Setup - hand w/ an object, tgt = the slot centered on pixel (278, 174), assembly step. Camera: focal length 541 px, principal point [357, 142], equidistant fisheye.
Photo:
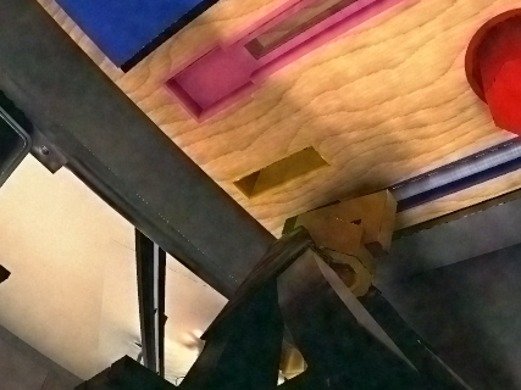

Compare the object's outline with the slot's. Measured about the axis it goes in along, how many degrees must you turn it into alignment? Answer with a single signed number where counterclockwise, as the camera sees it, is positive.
+5 degrees
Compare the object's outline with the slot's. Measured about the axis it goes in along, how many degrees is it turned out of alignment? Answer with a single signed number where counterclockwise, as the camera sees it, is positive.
-5 degrees
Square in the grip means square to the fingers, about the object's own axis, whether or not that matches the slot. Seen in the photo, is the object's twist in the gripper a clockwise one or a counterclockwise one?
It's a clockwise twist.
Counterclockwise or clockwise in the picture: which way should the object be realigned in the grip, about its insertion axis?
counterclockwise
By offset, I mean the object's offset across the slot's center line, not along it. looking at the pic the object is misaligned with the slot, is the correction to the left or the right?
to the left
